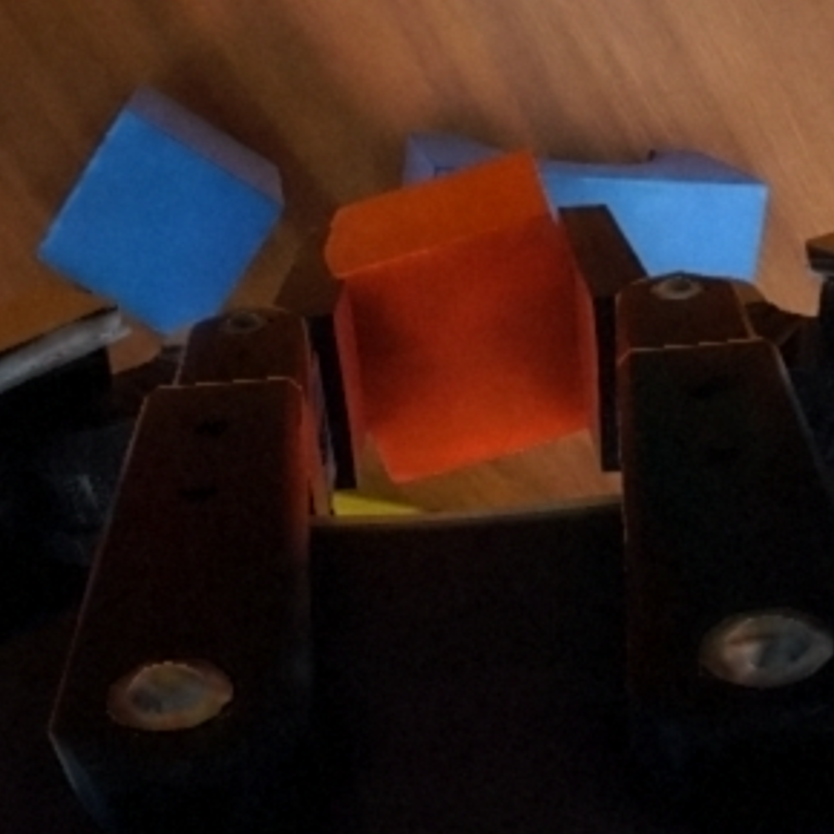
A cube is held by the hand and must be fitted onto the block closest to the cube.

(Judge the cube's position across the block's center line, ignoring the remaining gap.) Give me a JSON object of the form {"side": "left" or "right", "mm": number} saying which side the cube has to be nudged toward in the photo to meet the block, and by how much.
{"side": "right", "mm": 27.1}
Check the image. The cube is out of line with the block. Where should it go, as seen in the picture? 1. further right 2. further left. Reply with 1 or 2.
1
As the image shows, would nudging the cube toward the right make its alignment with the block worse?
No
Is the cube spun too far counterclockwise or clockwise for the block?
Counterclockwise
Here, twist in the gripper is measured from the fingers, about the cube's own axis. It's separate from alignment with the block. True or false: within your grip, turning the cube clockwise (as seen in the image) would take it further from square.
False
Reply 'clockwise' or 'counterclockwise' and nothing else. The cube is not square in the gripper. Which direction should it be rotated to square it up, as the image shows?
clockwise
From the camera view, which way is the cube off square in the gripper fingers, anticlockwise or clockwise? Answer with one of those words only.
anticlockwise
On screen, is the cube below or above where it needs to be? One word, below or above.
above
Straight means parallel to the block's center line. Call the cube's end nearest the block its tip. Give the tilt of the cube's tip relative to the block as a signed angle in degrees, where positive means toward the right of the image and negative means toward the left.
+11°
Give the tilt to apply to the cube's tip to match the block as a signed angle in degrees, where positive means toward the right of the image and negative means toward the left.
-11°
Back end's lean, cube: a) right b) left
b
